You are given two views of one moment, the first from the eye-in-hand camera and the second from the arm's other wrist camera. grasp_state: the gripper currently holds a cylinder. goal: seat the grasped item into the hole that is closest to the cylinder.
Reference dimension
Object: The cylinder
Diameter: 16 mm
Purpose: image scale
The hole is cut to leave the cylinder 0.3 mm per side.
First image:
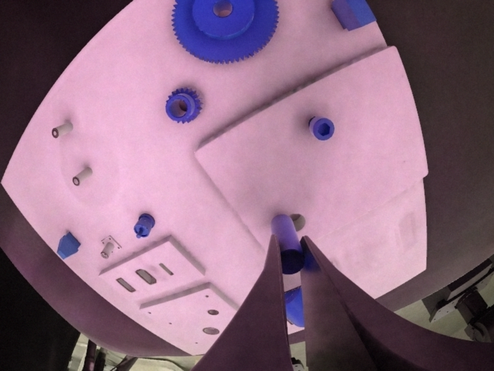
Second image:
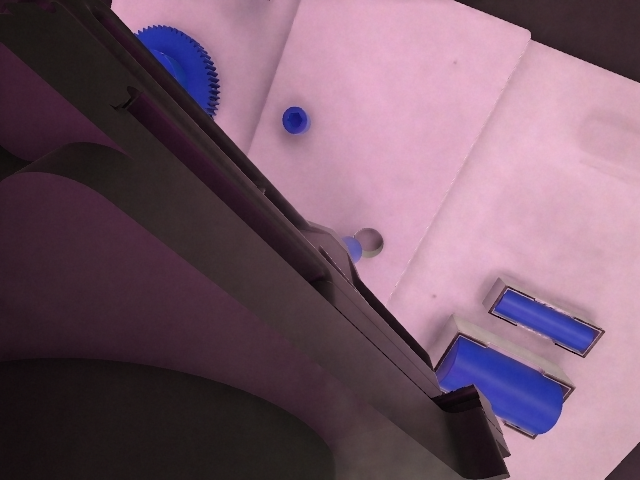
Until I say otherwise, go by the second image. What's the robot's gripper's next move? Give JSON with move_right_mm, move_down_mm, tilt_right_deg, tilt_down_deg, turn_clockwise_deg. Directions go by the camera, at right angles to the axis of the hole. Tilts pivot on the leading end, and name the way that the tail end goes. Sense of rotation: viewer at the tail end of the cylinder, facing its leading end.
{"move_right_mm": 10.2, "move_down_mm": -3.5, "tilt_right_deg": 10, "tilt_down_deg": 8, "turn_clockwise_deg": 0}
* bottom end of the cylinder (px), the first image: (281, 224)
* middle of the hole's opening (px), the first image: (294, 223)
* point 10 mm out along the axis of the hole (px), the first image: (296, 231)
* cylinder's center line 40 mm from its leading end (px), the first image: (288, 253)
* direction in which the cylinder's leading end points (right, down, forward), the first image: [0.05, -0.24, 0.97]
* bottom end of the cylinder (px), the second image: (348, 250)
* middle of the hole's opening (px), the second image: (367, 243)
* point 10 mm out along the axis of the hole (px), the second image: (366, 247)
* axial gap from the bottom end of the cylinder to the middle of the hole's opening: 5 mm
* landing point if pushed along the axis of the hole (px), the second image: (349, 248)
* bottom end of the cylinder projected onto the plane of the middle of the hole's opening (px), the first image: (280, 220)
